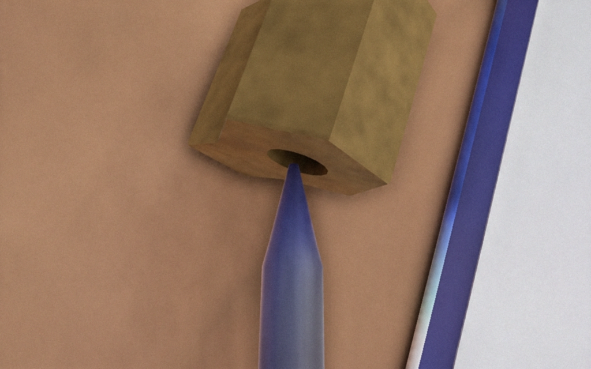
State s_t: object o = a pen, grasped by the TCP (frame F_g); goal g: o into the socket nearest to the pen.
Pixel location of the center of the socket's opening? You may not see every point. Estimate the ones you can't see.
(297, 162)

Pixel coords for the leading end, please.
(293, 164)

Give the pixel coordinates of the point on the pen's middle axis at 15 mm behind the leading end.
(292, 261)

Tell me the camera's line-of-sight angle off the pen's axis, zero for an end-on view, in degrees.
75.7

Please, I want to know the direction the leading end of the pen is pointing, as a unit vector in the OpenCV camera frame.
[0.01, -0.98, 0.20]

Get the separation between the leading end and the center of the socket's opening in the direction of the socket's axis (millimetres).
0.9

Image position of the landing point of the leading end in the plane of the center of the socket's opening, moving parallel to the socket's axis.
(295, 159)

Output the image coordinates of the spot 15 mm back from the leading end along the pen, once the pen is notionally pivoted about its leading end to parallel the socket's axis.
(262, 256)

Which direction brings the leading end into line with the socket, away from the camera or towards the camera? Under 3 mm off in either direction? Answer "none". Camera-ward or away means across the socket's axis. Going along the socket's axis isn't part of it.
none

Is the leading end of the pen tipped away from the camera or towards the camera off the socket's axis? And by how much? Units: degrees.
0.7° towards

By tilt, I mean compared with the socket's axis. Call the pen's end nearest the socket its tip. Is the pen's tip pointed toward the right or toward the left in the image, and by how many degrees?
Toward the left, 17.3°

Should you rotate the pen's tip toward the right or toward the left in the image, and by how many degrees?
Toward the right, 17.3°
